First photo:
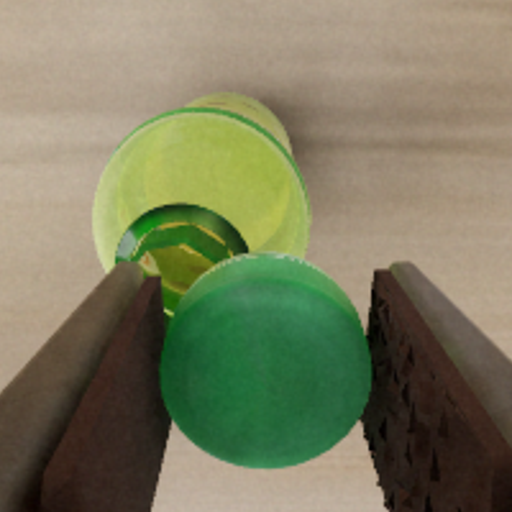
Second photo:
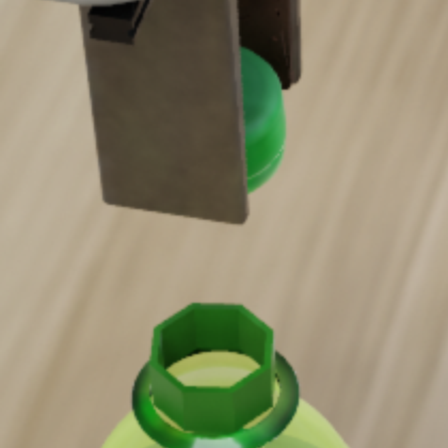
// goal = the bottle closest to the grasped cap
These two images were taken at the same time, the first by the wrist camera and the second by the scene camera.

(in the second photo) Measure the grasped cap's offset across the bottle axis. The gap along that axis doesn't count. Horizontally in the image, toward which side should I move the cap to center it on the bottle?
The left.
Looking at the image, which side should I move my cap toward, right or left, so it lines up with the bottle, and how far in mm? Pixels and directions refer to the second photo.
Left, 1.7 mm
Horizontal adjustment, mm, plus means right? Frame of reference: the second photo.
-1.7 mm
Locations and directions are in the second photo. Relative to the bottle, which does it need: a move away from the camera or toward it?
toward
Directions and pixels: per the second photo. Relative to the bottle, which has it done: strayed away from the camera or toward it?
away
